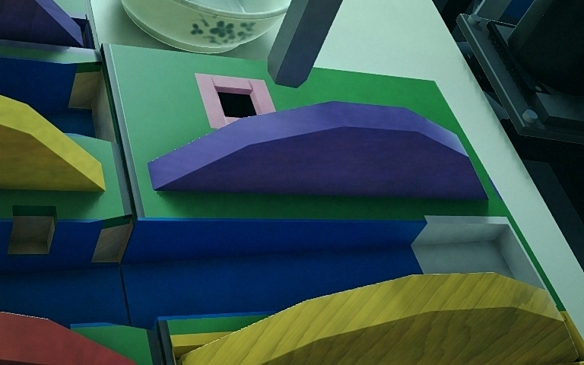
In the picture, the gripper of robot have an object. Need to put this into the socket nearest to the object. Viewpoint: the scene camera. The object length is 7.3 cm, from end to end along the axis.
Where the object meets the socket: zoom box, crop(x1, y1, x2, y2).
crop(200, 0, 390, 190)
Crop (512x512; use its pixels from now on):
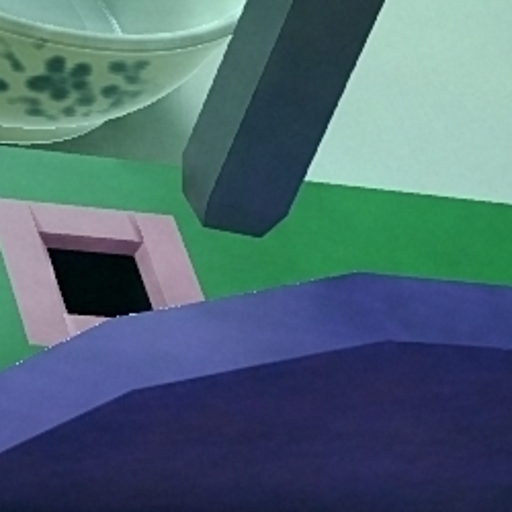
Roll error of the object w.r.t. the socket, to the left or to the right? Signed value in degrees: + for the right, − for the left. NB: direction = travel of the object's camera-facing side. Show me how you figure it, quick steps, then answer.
Across its lower end, its midline runs from [187, 209] to [254, 222]
Matched to the socket, that would run from [187, 210] to [254, 222]
So it's rolled about 2° to the left
Answer: -2
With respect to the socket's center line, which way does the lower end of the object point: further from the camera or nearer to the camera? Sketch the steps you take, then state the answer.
If it were straight, the object would be seen about 55° from end-on
It's seen about 67° from end-on
Its tail end leans 67 - 55 = 12° further from the camera, so its lower end points nearer to the camera
Answer: Nearer
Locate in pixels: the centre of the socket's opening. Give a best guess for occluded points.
[105, 276]
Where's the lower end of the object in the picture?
[221, 216]
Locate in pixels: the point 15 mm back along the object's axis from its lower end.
[272, 98]
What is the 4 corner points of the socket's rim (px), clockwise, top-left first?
[42, 234], [141, 244], [168, 318], [66, 311]
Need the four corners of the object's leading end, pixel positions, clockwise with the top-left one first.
[176, 190], [242, 203], [267, 242], [199, 229]
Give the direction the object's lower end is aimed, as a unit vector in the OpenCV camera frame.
[-0.37, 0.78, 0.50]
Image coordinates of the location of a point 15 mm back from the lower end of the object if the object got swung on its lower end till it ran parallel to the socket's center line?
[271, 111]
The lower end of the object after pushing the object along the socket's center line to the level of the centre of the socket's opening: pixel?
[178, 305]
